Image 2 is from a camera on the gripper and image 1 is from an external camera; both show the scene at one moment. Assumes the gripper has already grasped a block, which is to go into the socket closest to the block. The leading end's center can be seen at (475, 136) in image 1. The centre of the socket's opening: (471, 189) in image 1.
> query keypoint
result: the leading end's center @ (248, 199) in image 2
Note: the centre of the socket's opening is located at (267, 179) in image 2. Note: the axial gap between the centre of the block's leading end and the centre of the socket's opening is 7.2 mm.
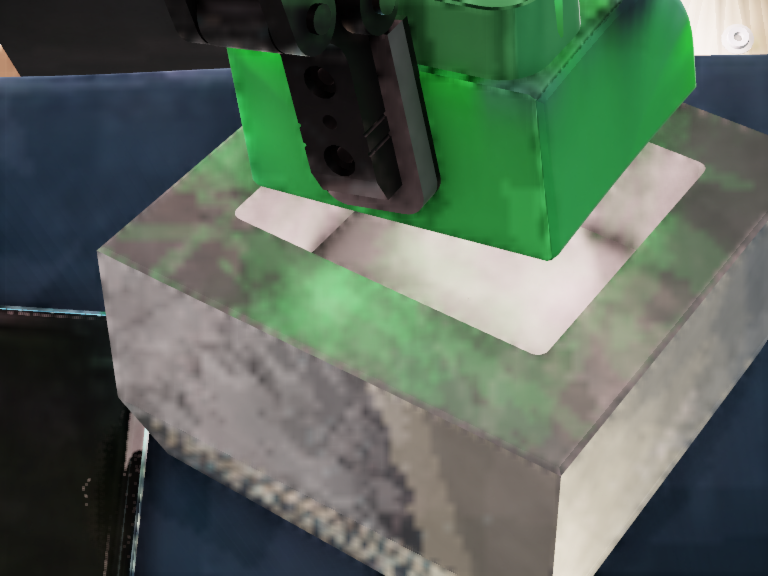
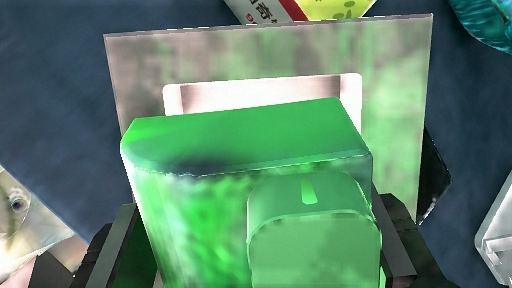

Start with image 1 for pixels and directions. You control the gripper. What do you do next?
Tilt the block's rear end 7 degrees to the right and 5 degrees toward the viewer, pivoting on its leading end. Roll it 3 degrees clockwise, as seen from its rear end. Shift the block 8 mm toward the viewer. Then slide it straight in.

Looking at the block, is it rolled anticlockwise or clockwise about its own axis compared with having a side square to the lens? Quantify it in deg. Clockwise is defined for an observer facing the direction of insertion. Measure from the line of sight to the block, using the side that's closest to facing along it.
33 degrees clockwise
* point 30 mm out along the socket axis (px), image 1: (475, 66)
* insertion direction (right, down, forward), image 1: [0.01, 0.73, 0.68]
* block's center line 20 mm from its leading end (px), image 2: (248, 239)
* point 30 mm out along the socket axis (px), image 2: (272, 223)
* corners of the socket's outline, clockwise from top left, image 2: (161, 84), (362, 72), (356, 259), (187, 269)
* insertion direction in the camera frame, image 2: [-0.02, -0.31, 0.95]
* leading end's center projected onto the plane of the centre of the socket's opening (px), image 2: (248, 189)
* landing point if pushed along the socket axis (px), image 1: (474, 164)

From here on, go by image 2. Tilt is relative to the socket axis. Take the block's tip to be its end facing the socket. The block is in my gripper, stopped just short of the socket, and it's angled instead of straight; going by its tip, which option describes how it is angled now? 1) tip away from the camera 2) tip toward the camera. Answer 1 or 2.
2

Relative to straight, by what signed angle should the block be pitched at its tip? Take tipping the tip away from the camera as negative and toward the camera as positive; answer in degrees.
-8°
